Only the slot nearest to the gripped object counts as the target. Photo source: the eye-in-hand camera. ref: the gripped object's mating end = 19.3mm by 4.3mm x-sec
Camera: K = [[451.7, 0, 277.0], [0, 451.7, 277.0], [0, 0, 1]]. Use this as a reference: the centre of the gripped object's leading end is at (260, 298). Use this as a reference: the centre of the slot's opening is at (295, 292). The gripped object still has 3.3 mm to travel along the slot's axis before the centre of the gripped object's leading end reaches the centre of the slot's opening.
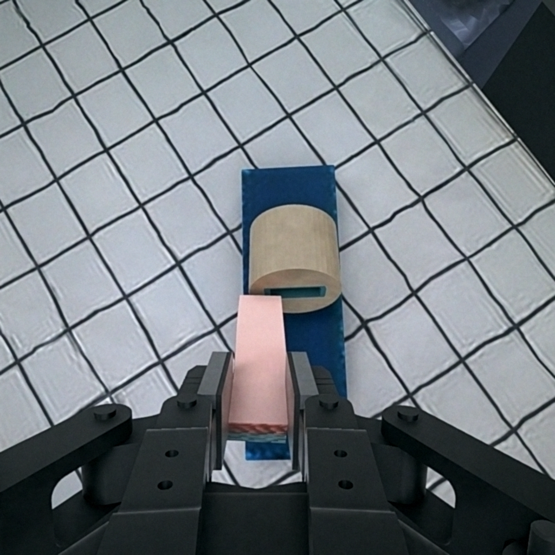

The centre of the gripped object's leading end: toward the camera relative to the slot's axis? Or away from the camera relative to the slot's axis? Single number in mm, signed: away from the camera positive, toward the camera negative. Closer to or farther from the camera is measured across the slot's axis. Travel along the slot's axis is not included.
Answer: -0.9
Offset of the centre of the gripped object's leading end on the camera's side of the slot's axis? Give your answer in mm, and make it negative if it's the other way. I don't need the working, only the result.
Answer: +0.9
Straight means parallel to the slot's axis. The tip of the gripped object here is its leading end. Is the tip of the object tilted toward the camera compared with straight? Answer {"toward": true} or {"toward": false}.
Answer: {"toward": false}
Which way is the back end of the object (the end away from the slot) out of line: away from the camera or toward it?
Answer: Toward it
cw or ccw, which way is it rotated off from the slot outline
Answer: cw
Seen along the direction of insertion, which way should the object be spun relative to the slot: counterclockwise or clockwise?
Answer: It should be spun counterclockwise.
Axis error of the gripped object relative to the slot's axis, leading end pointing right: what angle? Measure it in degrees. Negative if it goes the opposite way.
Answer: -1
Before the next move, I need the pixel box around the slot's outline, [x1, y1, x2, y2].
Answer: [268, 287, 321, 298]
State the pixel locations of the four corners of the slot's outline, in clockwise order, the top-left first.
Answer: (268, 289), (321, 287), (320, 296), (270, 298)
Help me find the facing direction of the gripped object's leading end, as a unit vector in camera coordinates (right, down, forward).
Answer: [-0.02, -0.53, 0.85]
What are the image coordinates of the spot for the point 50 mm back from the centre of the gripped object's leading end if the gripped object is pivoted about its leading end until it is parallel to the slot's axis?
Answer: (259, 408)
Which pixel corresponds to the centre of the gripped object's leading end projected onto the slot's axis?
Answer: (295, 299)
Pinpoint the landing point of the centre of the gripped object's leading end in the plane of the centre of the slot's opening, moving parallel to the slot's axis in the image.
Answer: (260, 292)
